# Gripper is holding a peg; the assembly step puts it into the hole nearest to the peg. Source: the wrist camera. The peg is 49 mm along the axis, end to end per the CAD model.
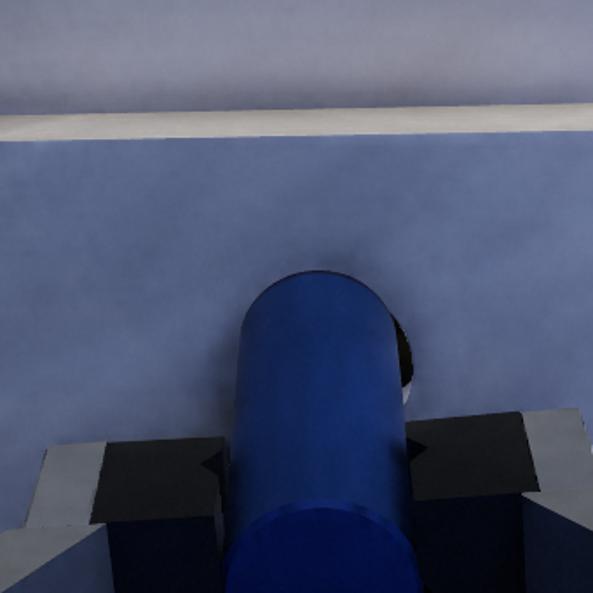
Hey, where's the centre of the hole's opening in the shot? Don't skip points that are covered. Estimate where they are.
(329, 365)
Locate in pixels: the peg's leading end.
(318, 341)
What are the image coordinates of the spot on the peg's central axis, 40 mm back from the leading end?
(320, 535)
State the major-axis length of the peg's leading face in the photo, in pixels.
157 px
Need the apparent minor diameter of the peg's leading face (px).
144 px
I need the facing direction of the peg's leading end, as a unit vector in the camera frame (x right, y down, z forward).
[-0.03, -0.32, 0.95]
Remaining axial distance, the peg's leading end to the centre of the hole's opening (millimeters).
5.5 mm
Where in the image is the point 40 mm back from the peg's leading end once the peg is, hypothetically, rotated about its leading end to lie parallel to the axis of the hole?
(215, 491)
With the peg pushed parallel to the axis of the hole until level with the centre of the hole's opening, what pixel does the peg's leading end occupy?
(329, 325)
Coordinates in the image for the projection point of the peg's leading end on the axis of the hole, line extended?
(318, 383)
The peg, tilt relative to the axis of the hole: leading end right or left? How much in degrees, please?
left, 12°
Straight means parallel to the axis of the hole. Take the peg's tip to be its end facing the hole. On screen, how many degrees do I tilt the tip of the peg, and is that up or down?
5°, down
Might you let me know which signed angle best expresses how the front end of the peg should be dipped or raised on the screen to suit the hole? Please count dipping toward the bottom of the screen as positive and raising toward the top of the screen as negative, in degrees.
+5°
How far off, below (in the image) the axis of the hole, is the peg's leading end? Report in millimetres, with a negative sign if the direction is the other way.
-4.4
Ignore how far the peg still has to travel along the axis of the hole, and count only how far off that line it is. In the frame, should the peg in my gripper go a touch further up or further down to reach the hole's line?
down
